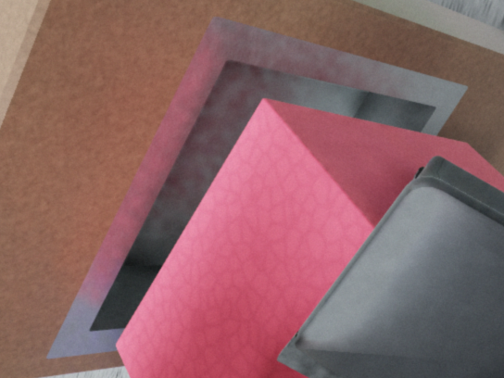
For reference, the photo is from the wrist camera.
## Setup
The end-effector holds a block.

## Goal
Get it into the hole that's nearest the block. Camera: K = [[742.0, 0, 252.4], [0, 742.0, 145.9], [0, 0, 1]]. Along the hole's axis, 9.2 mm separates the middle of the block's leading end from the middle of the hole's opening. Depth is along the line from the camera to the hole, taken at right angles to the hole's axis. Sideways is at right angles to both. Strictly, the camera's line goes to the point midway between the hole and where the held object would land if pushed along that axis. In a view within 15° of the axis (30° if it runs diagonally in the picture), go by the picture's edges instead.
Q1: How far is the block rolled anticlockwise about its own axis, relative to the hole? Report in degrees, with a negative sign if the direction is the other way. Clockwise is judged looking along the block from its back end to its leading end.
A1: 0
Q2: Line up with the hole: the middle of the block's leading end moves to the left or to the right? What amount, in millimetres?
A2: 0.5 mm left
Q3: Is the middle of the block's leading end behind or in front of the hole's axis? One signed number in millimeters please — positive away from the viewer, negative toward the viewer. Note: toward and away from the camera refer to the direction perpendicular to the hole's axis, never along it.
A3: -0.4
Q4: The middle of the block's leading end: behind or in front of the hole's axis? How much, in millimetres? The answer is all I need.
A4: 0.4 mm in front
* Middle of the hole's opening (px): [274, 211]
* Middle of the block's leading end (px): [300, 237]
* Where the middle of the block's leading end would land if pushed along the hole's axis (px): [275, 209]
